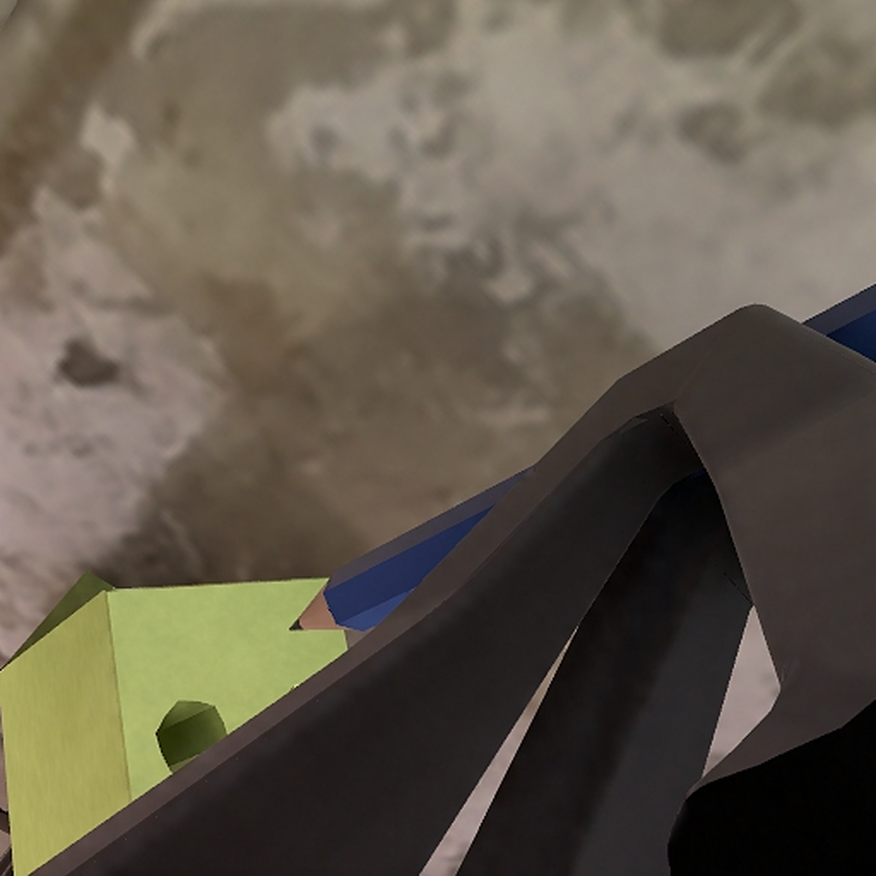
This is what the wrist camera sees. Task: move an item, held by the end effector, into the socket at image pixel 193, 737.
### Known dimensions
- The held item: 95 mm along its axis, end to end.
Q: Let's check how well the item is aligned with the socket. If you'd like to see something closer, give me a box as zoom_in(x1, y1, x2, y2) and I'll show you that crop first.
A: zoom_in(0, 346, 530, 876)
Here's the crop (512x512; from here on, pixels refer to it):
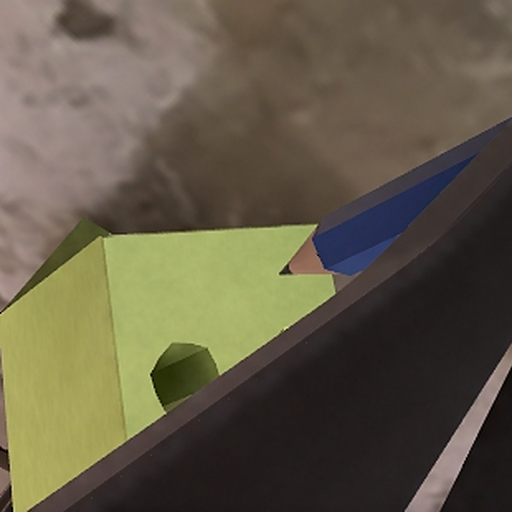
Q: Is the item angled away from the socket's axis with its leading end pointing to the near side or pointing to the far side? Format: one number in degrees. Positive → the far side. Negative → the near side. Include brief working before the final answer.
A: Leading end at [280, 273]
20 mm back along its center line: [389, 220]
If it were straight, that would be at [376, 223]
The difference has a component of 13.7 px to the far side
At about 7.06 px/mm, that's 13.7 / 7.06 = 1.9 mm
Its back end leans asin(1.9 / 20) = 5° that way, so its leading end points to the near side
Answer: -5
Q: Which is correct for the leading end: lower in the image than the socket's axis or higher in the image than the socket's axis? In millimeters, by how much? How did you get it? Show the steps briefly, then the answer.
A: Leading end at [280, 273], socket at [186, 378]
Gap along the axis ≈ 32.6 mm
Pushed straight in, it lands at [165, 334]
Its miss has a component of 49.6 px toward the top of the picture
Scale that way ≈ 6.99 px/mm
Offset = 49.6 / 6.99 = 7.1 mm
Answer: 7.1 mm higher
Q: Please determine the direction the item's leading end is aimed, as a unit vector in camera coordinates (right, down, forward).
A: [-0.68, 0.41, 0.60]
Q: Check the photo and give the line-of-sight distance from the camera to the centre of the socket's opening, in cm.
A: 14.2 cm
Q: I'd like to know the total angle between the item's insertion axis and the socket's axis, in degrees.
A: 6
